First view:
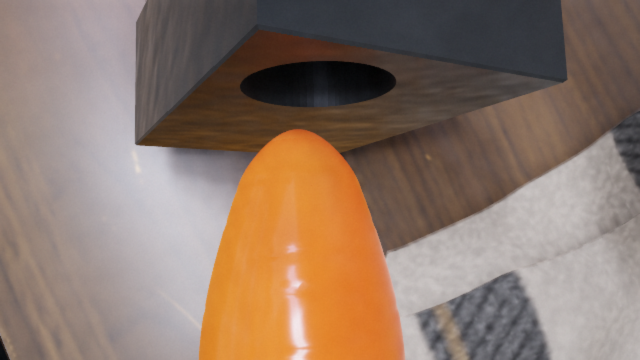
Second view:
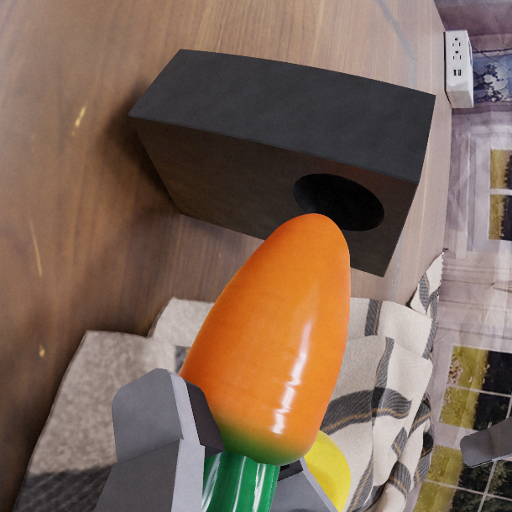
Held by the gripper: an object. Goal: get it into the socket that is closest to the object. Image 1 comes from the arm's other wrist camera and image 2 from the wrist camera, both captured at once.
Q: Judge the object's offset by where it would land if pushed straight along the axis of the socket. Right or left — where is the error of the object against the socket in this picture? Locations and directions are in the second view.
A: Left
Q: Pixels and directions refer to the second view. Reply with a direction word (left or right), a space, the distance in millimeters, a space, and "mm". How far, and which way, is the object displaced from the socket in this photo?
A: left 3 mm
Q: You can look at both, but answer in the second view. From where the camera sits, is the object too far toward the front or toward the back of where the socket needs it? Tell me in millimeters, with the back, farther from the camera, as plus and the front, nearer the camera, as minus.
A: -3 mm
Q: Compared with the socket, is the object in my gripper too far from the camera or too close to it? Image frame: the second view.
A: It's too close to the camera.
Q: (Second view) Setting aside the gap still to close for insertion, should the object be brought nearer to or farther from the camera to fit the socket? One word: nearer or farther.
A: farther
